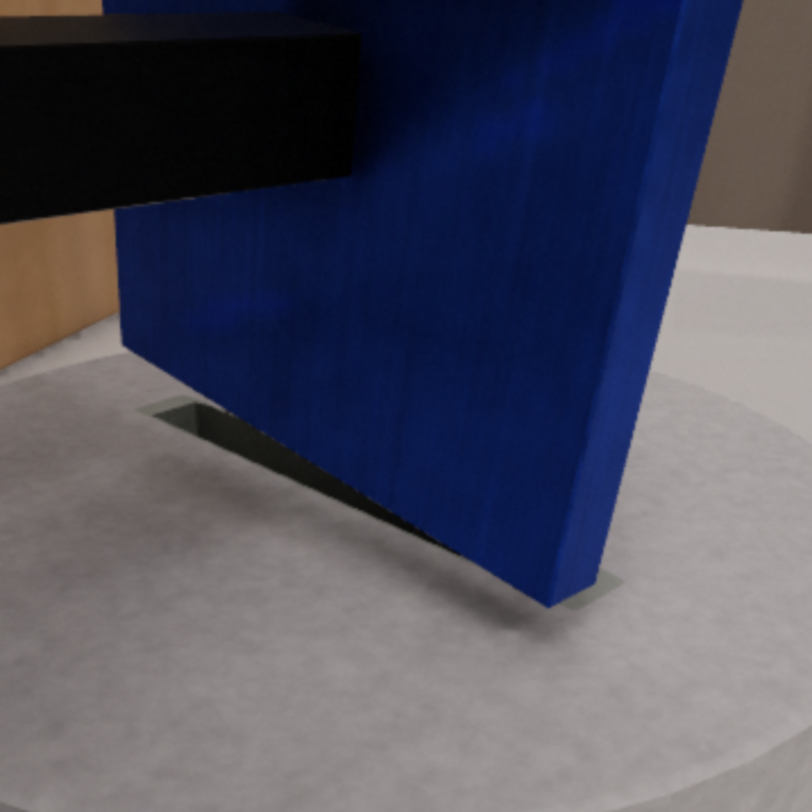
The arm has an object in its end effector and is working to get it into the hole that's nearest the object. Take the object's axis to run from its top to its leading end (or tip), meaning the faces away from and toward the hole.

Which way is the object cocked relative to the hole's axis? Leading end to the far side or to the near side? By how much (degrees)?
Far side, 5°

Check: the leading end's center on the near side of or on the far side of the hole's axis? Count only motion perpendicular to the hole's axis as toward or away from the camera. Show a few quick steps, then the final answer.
Leading end at [323, 448], hole at [341, 481]
Gap along the axis ≈ 10.2 mm
Pushed straight in, it lands at [325, 526]
Its miss has a component of 44.9 px to the near side
Scale that way ≈ 3.32 px/mm
Offset = 44.9 / 3.32 = 13.5 mm
Answer: Near side

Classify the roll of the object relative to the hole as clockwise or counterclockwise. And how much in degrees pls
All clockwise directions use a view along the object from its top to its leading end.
Clockwise, 1°

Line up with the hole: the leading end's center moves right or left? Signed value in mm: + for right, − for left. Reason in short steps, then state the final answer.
Leading end at [323, 448], hole at [341, 481]
Gap along the axis ≈ 10.2 mm
Pushed straight in, it lands at [325, 526]
Its miss has a component of 17.1 px left
Scale that way ≈ 7.78 px/mm
Offset = 17.1 / 7.78 = 2.2 mm
Answer: 2.2

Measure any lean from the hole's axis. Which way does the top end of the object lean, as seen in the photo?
Right
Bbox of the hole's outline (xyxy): [150, 401, 596, 595]
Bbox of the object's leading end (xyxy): [120, 335, 596, 611]
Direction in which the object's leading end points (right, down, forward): [-0.09, 0.79, 0.60]
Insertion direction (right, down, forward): [0.00, 0.84, 0.54]
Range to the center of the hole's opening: 14.6 cm
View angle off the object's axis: 63°
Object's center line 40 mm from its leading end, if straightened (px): [312, 63]
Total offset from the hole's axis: 13.7 mm
